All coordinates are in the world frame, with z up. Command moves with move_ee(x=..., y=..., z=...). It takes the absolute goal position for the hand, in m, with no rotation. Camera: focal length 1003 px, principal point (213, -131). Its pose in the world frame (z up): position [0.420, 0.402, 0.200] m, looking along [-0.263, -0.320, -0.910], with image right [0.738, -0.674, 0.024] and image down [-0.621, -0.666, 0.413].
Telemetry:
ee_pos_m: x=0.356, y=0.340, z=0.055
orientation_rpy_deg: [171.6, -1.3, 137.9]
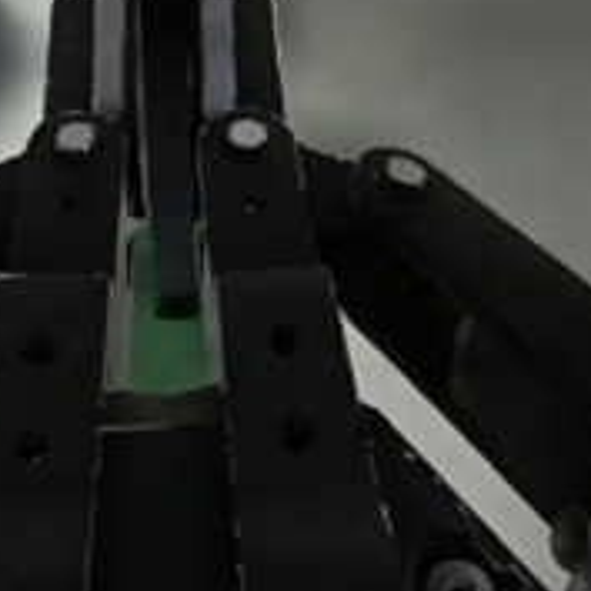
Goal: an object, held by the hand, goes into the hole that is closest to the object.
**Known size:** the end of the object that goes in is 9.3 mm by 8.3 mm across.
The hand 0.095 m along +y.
move_ee(x=0.356, y=0.435, z=0.055)
